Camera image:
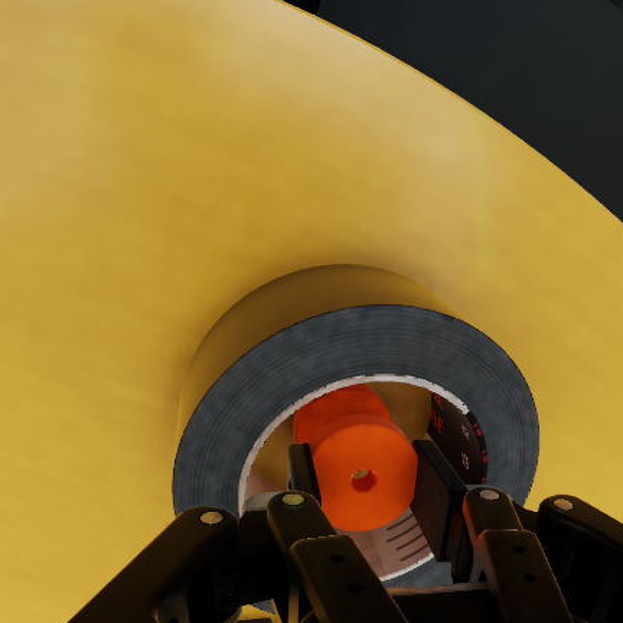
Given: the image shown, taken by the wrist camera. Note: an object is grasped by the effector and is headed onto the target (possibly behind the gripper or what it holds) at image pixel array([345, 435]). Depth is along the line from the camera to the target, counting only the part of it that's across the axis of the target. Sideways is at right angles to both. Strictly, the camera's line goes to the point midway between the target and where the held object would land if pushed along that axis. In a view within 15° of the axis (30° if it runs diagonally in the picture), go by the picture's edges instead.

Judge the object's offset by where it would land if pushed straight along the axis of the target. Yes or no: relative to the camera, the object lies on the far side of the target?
No
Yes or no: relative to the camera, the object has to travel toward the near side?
No
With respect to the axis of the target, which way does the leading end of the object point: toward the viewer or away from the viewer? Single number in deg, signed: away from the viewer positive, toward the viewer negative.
+9.2
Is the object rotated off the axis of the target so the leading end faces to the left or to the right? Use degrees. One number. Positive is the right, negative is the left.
+0.3
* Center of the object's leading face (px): (358, 467)
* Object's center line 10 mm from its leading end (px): (363, 481)
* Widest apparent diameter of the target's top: 99 px
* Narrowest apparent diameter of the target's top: 83 px
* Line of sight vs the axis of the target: 32.8 degrees
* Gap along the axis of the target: 28 mm
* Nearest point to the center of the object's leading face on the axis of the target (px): (363, 478)
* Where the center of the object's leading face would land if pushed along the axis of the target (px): (340, 424)
